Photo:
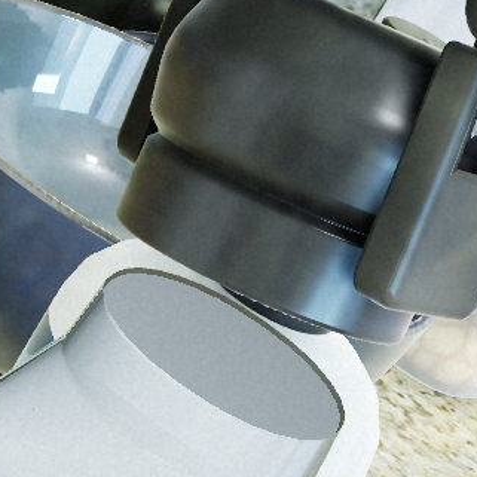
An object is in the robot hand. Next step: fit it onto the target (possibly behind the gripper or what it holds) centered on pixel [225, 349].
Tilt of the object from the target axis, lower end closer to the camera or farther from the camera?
Closer

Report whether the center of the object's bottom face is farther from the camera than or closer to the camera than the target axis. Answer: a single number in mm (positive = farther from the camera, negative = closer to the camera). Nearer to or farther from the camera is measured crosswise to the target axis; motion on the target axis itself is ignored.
6

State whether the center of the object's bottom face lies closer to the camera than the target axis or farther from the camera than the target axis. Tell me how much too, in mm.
Farther, 6 mm

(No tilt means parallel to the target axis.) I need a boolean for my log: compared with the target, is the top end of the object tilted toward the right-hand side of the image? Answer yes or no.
no

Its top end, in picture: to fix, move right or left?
right

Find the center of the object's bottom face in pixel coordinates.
(255, 278)

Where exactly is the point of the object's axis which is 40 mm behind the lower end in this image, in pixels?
(365, 35)

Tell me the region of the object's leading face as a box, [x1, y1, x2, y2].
[113, 212, 400, 347]

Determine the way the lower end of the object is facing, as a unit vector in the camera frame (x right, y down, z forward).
[-0.39, 0.91, 0.14]

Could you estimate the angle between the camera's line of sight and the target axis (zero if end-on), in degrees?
68 degrees

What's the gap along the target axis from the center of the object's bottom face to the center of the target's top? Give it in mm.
10 mm

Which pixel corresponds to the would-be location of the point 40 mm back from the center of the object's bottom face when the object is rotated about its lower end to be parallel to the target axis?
(394, 58)

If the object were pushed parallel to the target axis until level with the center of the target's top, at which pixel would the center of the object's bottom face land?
(222, 331)

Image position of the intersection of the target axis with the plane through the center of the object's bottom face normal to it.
(259, 295)
